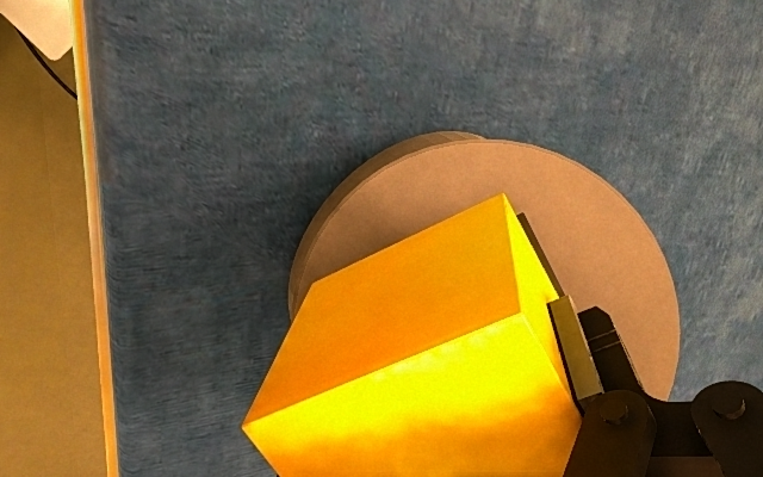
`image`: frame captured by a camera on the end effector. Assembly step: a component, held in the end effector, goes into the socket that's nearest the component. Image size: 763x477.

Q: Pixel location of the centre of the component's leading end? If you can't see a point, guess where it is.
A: x=453, y=324
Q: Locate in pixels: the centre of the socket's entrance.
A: x=482, y=333
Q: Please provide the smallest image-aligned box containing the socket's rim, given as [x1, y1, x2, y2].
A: [361, 211, 605, 453]
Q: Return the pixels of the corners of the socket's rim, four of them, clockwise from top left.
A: x=361, y=292, x=523, y=211, x=605, y=374, x=442, y=453
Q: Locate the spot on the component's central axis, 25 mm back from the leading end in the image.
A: x=451, y=370
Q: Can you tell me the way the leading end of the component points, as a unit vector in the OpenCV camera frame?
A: [0.13, -0.41, 0.90]
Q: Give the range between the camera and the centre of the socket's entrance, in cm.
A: 23.6 cm
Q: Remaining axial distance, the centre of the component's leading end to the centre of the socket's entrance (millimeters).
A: Unclear from nearly end-on: probably 16 to 41 mm. A side view would settle it.
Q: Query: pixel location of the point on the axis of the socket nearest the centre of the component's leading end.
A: x=494, y=351
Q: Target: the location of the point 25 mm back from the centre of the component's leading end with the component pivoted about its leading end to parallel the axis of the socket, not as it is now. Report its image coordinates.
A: x=459, y=339
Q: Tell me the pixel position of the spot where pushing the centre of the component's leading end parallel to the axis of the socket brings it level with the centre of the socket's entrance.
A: x=447, y=310
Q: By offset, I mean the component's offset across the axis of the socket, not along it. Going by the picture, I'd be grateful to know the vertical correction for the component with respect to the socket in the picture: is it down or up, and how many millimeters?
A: Down, 9 mm
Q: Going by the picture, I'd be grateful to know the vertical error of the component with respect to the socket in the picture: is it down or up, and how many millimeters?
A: Up, 9 mm
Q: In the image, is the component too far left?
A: Yes
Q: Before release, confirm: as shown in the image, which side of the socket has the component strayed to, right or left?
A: Left
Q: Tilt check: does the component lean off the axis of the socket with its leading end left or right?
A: Right
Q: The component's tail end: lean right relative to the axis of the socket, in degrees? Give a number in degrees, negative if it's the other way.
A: -5
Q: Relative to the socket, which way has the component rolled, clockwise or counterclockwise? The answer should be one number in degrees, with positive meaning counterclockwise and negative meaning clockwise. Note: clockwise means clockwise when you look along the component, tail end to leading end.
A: 1
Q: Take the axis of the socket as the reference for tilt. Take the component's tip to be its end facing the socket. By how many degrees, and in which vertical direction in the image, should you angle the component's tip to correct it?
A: 23° down
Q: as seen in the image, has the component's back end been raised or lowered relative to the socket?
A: it's been lowered.
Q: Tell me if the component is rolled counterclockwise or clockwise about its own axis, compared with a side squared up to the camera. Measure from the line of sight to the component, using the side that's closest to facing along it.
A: Counterclockwise
